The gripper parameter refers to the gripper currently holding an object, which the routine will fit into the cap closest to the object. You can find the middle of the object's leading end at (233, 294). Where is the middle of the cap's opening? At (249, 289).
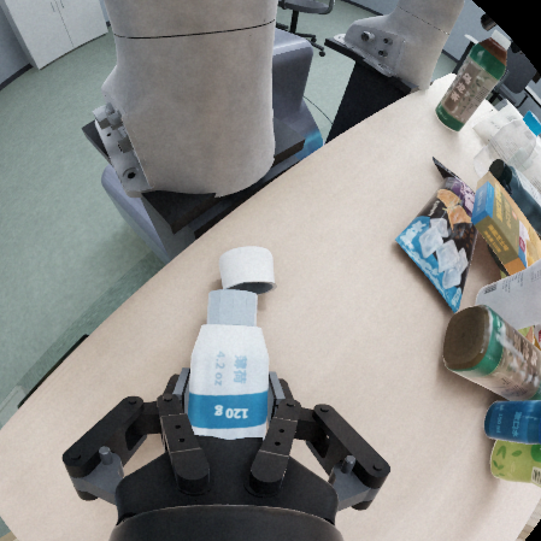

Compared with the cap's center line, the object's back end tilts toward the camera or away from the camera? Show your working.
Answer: If it were straight, the object would be seen about 75° from end-on
It's seen about 79° from end-on
Its back end leans 79 - 75 = 4° away from the camera, so its leading end points toward the camera
=> away
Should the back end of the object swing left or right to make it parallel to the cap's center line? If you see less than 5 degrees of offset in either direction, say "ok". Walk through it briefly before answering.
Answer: Leading end at (233, 294)
50 mm back along its center line: (229, 369)
If it were straight, that would be at (240, 369)
The difference has a component of 11.0 px left
At about 1.55 px/mm, that's 11.0 / 1.55 = 7.1 mm
Its back end leans asin(7.1 / 50) = 8° that way, so its leading end points right
=> right
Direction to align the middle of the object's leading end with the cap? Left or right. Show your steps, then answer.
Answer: Leading end at (233, 294), cap at (249, 289)
Gap along the axis ≈ 4.6 mm
Pushed straight in, it lands at (232, 287)
Its miss has a component of 16.5 px left
Scale that way ≈ 1.45 px/mm
Offset = 16.5 / 1.45 = 11.4 mm
=> right
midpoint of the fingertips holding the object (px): (228, 384)
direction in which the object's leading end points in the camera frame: [0.05, -0.98, 0.17]
